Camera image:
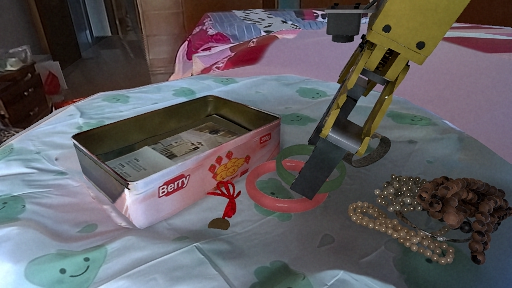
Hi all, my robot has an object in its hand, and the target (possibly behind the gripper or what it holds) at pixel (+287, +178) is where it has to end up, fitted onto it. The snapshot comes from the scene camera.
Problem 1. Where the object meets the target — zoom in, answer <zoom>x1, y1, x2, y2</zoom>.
<zoom>230, 50, 440, 260</zoom>
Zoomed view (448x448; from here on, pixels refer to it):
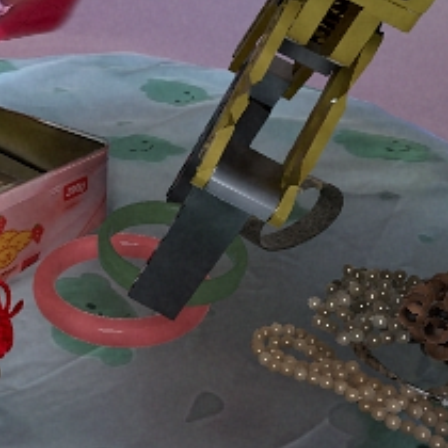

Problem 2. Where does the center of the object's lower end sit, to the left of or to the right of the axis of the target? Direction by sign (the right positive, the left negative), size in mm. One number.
21.9

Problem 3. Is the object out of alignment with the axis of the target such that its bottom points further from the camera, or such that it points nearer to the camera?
further

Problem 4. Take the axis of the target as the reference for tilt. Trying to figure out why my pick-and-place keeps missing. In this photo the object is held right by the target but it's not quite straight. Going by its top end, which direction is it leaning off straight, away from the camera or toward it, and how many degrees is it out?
Toward the camera, 3.4°

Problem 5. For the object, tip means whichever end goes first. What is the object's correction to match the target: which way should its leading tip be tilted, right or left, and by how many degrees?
Right, 6.6 degrees

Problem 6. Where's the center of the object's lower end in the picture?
(168, 260)

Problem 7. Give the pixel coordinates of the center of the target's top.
(121, 273)

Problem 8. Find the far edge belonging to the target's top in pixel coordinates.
(126, 231)

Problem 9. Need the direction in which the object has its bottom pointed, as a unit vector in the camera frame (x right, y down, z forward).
[-0.09, 0.85, 0.52]

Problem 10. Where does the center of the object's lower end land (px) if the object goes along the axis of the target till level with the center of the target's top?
(168, 274)
